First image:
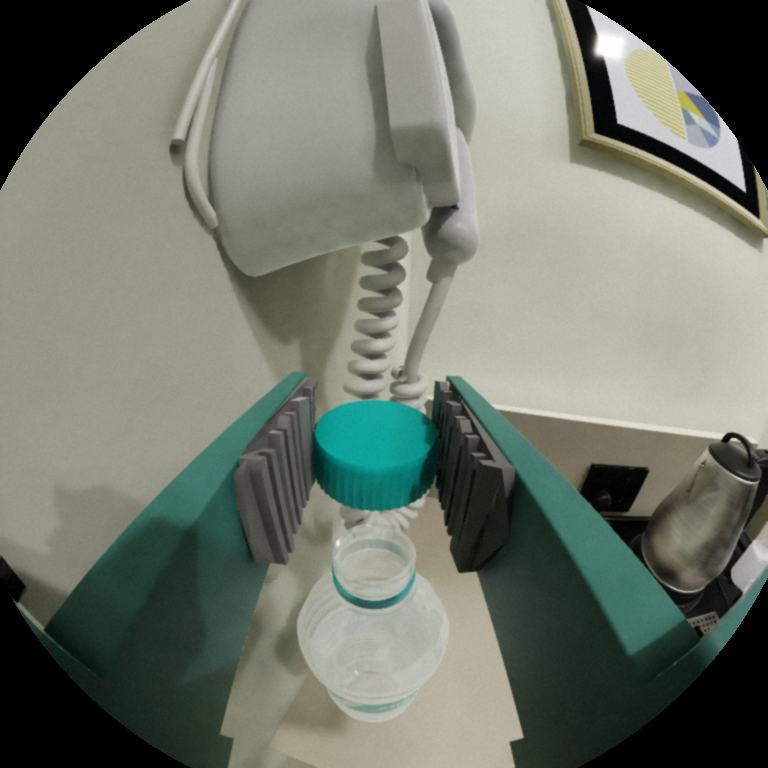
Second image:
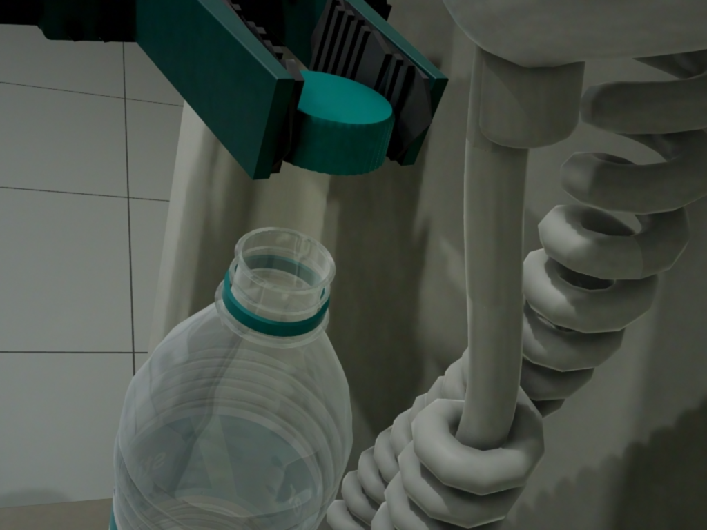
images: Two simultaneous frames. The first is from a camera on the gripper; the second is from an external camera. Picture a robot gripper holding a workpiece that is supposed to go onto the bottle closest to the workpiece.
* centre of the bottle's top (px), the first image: [374, 551]
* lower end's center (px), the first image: [375, 466]
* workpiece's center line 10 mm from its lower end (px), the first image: [375, 434]
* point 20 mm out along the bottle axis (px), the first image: [374, 510]
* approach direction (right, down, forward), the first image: [-0.03, 0.94, 0.35]
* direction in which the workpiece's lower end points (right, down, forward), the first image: [-0.04, 0.91, 0.41]
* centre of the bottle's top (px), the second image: [286, 256]
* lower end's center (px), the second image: [320, 142]
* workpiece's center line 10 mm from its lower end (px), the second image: [329, 103]
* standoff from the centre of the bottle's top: 35.9 mm
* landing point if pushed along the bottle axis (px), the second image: [287, 258]
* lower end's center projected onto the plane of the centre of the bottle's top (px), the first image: [373, 549]
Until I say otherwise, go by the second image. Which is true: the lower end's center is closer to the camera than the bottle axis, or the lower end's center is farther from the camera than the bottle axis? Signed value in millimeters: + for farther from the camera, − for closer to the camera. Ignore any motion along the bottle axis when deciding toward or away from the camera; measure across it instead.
-0.4
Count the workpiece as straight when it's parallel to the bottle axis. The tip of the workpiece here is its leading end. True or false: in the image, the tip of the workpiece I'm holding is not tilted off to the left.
True
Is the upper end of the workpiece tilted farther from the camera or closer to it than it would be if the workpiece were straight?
farther
